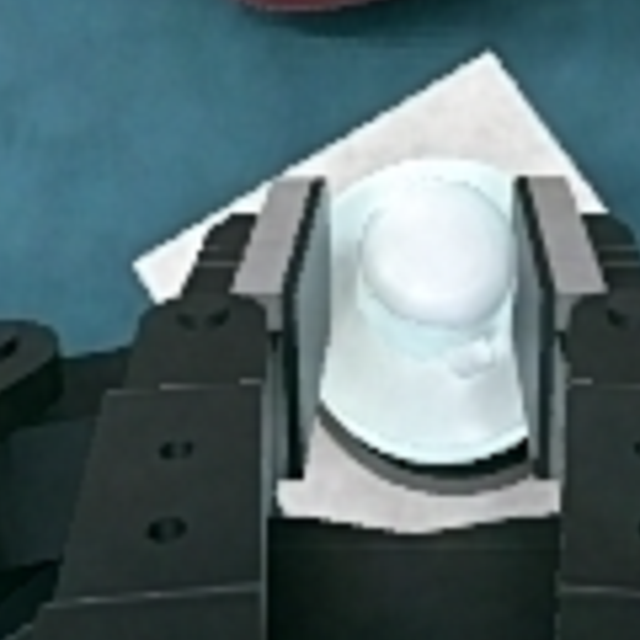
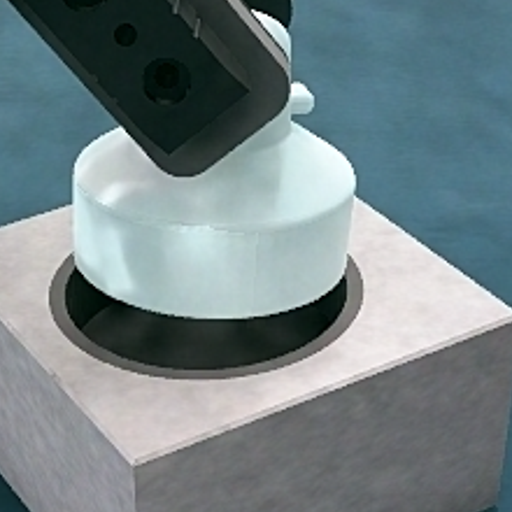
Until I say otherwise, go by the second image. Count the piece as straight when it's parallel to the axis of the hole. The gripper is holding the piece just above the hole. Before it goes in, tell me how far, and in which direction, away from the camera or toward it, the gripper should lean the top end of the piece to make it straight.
6 degrees, toward the camera

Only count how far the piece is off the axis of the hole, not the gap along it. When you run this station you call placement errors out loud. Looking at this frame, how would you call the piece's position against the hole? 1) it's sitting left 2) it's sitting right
2

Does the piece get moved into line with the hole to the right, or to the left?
left

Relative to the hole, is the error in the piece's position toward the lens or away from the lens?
Away from the lens

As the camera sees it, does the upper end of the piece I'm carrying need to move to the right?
No
